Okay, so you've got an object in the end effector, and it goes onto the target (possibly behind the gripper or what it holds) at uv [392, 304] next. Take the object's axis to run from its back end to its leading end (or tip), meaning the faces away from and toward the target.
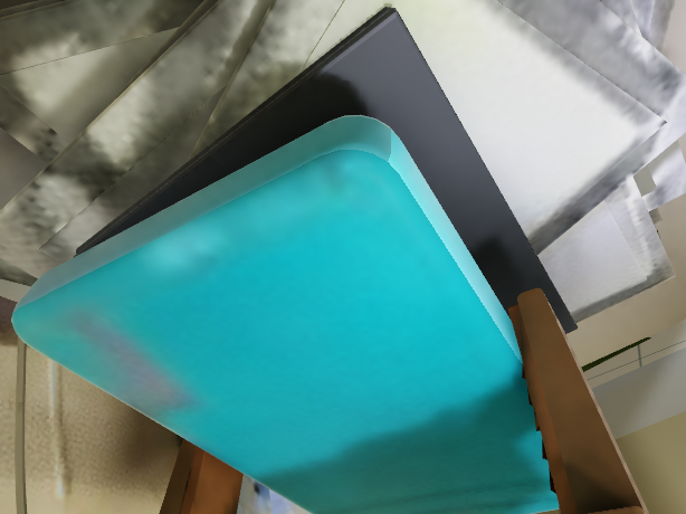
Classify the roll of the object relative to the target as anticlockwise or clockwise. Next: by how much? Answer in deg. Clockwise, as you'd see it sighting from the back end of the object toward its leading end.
1° clockwise
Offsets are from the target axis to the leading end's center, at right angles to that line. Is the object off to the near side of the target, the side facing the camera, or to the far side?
near
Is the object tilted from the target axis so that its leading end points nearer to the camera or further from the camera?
further
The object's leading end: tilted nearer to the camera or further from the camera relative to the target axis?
further
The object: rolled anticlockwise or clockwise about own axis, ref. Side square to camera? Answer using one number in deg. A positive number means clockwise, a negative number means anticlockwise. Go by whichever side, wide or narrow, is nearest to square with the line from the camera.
-34
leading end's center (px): [361, 380]
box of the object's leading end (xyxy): [33, 70, 600, 502]
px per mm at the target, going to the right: 4.2
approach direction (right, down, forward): [-0.21, -0.75, 0.63]
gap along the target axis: 0.0175 m
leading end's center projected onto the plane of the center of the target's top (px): [345, 313]
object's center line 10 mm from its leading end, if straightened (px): [372, 425]
